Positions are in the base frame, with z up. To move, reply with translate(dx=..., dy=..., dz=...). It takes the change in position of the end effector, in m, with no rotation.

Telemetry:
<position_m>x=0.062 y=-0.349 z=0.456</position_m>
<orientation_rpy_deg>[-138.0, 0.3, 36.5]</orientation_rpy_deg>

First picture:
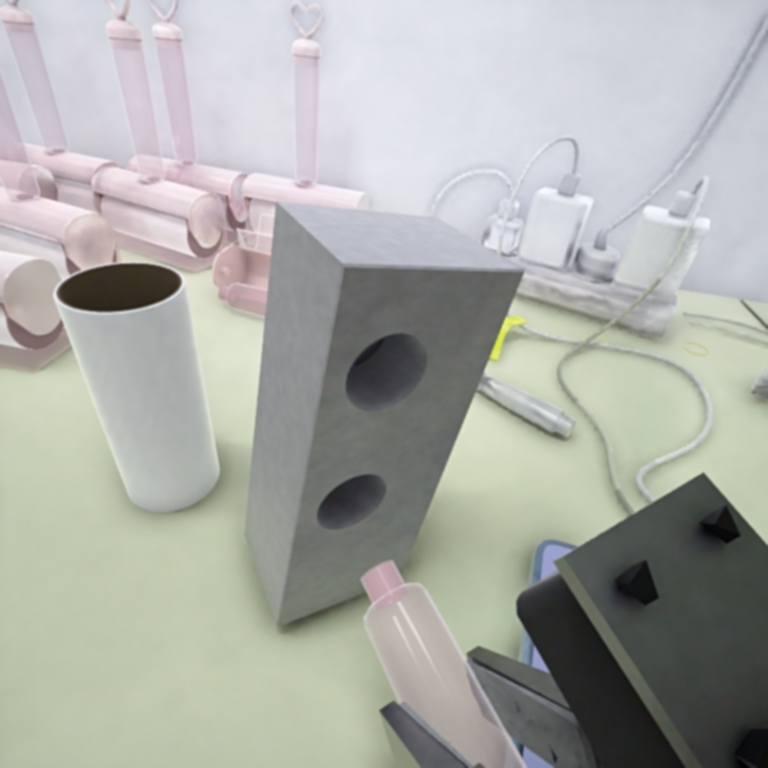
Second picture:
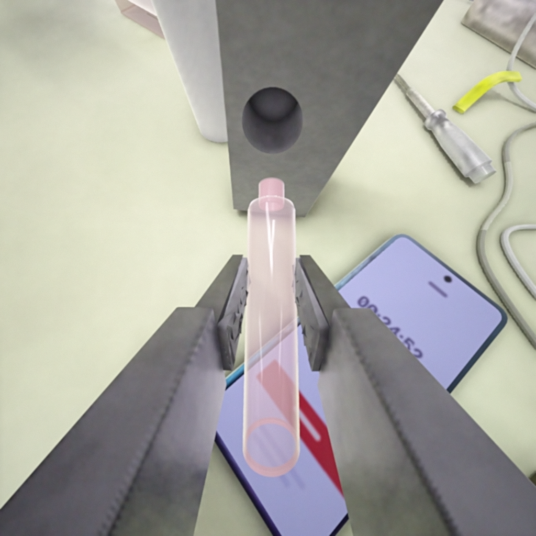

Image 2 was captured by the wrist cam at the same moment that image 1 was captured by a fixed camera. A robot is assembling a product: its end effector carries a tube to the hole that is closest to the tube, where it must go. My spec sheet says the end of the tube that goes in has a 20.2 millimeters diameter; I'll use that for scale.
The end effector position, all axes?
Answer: x=0.062 y=-0.349 z=0.456
